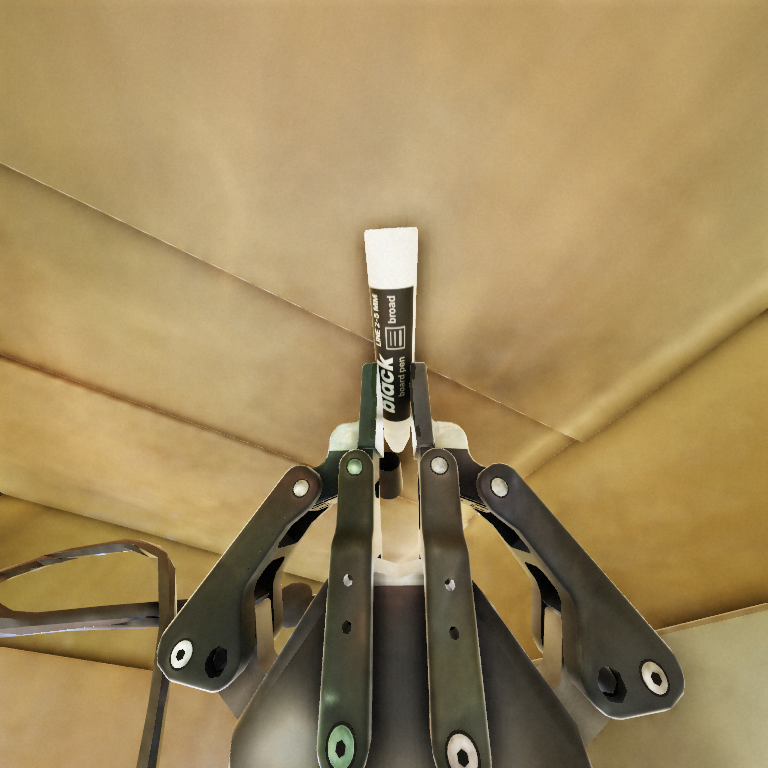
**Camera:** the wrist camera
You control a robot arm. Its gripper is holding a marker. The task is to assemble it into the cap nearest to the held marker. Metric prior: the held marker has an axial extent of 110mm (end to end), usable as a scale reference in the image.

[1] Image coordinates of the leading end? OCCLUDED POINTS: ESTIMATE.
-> (397, 447)

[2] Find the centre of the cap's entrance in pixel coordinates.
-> (387, 461)

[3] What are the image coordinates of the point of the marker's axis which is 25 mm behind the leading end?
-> (396, 415)

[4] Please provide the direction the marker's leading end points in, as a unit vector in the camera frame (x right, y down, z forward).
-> [0.05, 0.83, 0.56]

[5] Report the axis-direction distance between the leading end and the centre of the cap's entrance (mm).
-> 8.2

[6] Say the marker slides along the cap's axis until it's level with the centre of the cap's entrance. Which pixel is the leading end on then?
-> (397, 456)

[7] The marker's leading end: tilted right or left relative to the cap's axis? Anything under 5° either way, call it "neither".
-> neither

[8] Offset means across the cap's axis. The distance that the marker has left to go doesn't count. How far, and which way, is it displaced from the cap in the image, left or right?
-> 6.0 mm right

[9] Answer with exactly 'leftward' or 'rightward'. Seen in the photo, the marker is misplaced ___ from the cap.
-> rightward

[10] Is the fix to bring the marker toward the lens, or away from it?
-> Toward the lens, 3.5 mm.

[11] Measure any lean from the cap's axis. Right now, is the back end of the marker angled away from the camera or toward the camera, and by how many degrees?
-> Toward the camera, 3.6 degrees

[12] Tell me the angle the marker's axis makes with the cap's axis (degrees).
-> 3.8
